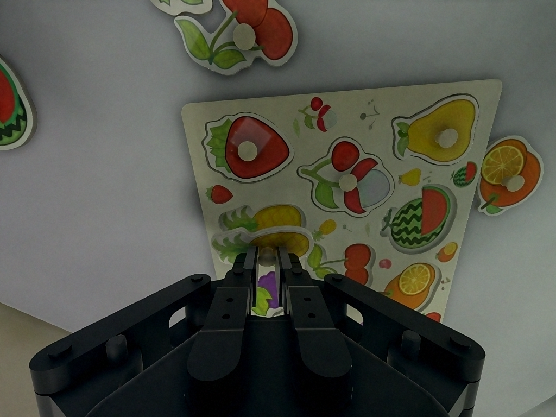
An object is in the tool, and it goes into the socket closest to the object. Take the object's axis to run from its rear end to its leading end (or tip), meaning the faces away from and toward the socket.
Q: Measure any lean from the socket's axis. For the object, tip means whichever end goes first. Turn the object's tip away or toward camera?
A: away

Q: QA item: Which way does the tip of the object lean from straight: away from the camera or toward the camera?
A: The tip leans 23° toward the camera.

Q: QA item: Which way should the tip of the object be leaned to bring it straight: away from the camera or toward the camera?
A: The tip should be leaned 23° away from the camera.

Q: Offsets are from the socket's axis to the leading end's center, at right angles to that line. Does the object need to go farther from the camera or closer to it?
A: Farther from the camera, by 2.0 mm.

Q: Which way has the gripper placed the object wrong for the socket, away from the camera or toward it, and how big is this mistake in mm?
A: Toward the camera, 2.0 mm.

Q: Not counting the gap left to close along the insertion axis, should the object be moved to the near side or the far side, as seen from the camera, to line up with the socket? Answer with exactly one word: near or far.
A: far
